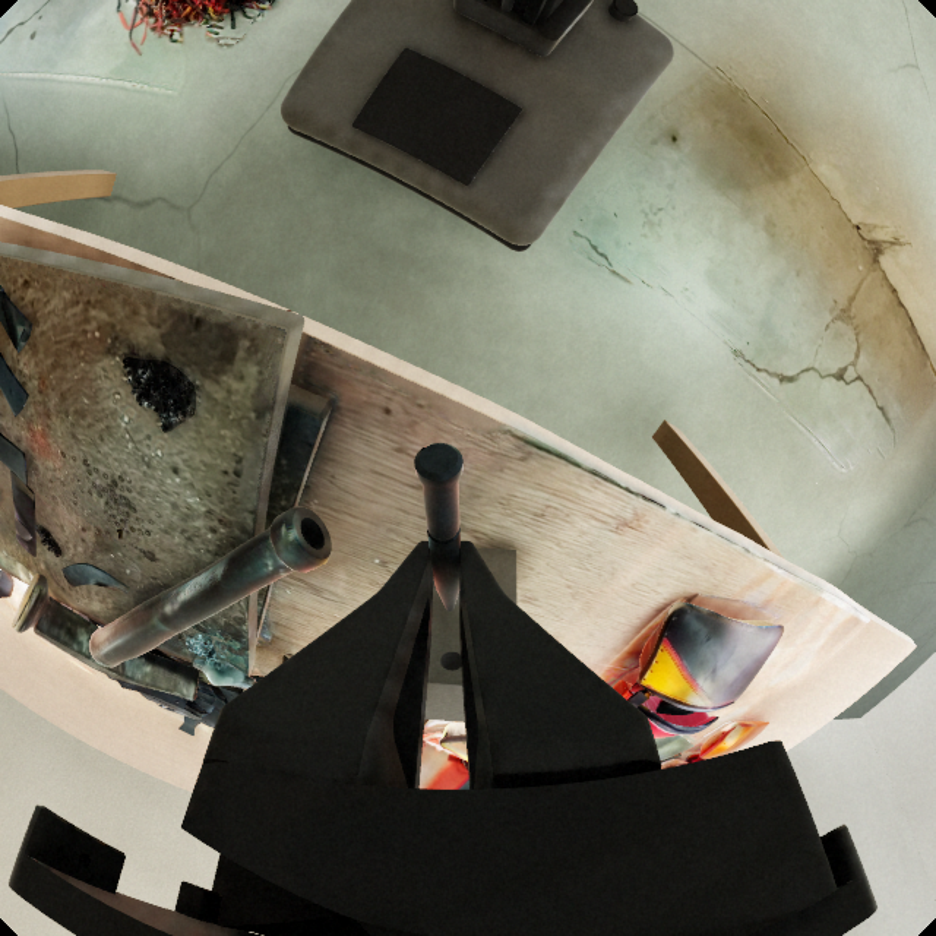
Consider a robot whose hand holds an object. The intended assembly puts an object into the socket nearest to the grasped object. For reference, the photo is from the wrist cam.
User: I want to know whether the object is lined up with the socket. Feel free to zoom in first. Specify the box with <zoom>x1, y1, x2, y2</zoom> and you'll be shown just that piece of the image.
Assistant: <zoom>330, 490, 510, 670</zoom>
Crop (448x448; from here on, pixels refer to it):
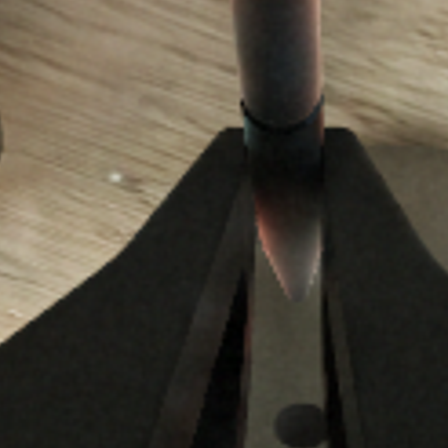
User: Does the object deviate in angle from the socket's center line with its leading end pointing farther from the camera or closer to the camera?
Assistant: farther
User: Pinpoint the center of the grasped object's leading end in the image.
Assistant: (297,291)
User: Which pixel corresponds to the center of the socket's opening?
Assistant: (302,426)
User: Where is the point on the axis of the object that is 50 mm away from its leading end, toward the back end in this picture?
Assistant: (283,109)
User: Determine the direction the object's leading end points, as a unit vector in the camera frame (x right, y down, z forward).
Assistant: [-0.01, 0.61, 0.79]
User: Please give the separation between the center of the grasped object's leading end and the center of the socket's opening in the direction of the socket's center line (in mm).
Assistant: 32.9 mm
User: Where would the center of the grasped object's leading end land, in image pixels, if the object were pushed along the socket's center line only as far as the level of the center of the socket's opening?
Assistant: (302,426)
